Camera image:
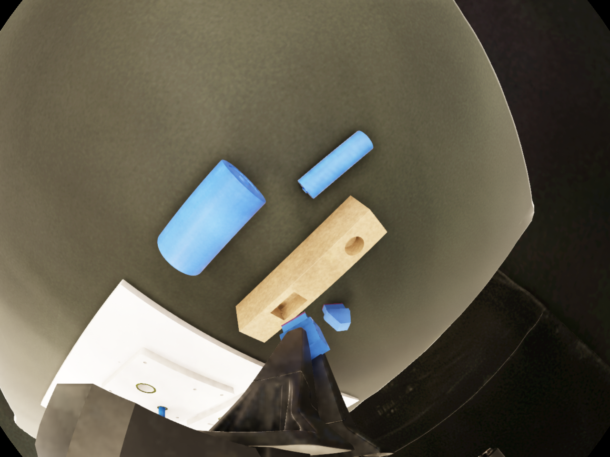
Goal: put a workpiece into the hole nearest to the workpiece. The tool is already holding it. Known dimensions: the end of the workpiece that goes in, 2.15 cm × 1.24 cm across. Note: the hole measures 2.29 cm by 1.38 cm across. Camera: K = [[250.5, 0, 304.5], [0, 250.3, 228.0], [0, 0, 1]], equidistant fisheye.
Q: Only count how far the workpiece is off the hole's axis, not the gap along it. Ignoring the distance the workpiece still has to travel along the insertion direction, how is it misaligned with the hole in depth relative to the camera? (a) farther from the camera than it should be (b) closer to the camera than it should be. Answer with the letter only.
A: b
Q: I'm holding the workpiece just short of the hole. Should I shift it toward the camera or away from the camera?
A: I should shift it away from the camera.
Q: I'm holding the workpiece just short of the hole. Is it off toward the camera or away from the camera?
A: It's off toward the camera.
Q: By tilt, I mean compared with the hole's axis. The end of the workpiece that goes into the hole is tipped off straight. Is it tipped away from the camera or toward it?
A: away
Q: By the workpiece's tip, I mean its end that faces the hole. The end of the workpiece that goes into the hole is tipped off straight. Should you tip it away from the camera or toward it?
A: toward
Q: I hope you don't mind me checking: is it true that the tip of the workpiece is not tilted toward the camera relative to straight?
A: Yes
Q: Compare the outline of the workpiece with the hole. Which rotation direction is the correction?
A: Counterclockwise
